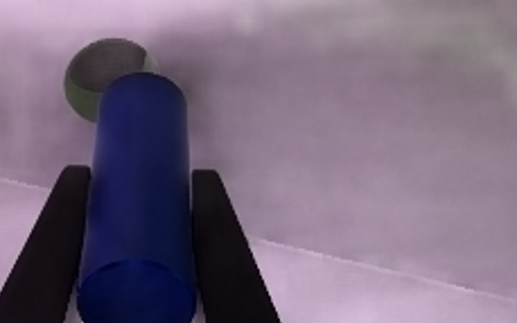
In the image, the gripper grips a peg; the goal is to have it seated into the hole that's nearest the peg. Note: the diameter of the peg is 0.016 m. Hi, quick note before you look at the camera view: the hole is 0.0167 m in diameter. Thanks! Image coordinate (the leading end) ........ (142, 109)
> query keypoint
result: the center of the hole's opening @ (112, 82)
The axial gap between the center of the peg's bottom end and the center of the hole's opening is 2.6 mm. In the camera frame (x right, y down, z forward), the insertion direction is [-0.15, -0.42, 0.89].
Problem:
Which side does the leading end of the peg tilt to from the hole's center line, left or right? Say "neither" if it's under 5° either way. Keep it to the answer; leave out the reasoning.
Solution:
Right
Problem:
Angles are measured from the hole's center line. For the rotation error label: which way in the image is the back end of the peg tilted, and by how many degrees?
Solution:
Left, 11°
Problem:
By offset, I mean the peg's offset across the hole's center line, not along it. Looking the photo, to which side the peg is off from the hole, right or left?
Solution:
Right
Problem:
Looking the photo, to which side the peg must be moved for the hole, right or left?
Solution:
Left
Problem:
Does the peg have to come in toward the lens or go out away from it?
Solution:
in
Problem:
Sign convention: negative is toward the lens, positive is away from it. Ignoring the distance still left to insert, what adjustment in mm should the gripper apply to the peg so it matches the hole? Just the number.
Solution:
-6
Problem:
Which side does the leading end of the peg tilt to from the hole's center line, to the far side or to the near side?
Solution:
Near side
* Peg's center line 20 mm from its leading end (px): (140, 176)
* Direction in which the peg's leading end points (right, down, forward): [0.02, -0.52, 0.85]
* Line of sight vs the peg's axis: 33°
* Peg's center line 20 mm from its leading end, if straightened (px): (162, 164)
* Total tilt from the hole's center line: 12°
